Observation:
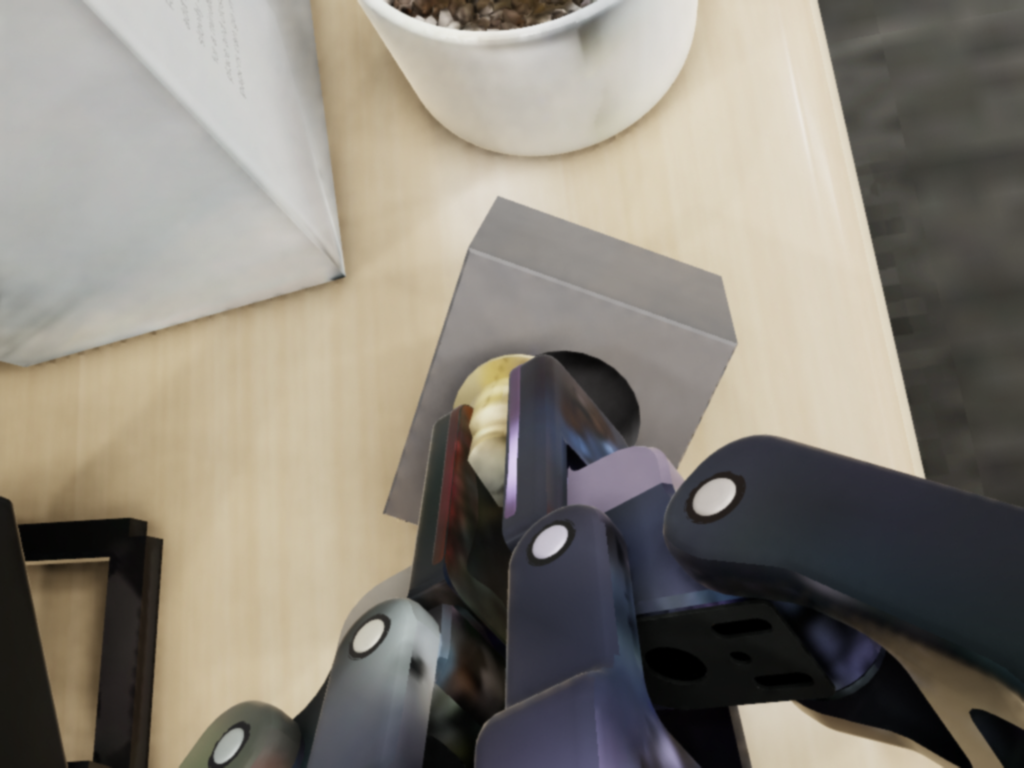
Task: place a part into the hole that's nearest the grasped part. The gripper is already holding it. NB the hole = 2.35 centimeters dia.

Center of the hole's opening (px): (565, 419)
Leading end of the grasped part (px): (520, 419)
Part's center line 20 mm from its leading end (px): (496, 465)
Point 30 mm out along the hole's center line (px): (548, 524)
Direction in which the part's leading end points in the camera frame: [0.17, -0.27, 0.95]
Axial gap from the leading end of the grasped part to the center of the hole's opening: 3.3 mm
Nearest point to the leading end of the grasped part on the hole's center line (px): (563, 429)
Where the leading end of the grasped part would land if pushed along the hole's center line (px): (522, 410)
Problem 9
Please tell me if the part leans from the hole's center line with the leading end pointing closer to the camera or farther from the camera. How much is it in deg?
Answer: Farther, 8 degrees
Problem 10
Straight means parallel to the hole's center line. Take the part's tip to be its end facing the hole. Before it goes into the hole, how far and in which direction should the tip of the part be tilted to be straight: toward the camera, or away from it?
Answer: 8° toward the camera
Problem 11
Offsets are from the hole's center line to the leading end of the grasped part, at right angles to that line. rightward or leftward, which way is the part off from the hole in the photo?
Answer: leftward
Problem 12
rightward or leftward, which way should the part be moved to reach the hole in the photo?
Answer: rightward
